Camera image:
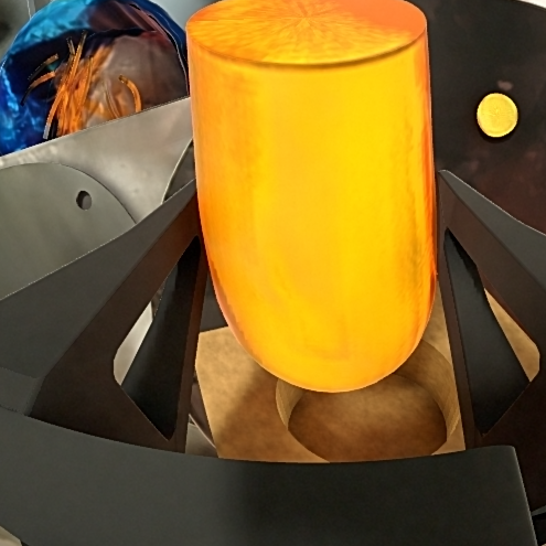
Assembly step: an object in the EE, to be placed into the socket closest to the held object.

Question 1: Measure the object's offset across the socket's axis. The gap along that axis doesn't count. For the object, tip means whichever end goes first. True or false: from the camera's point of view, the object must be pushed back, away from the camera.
False
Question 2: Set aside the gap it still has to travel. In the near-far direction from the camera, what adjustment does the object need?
Move it nearer the camera.
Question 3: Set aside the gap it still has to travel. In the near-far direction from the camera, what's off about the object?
It's too far from the camera.
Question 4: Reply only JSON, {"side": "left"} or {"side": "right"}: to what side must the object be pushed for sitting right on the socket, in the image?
{"side": "right"}
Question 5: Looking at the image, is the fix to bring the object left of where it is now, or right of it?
The fix is to bring it right.
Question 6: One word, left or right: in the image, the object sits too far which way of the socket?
left
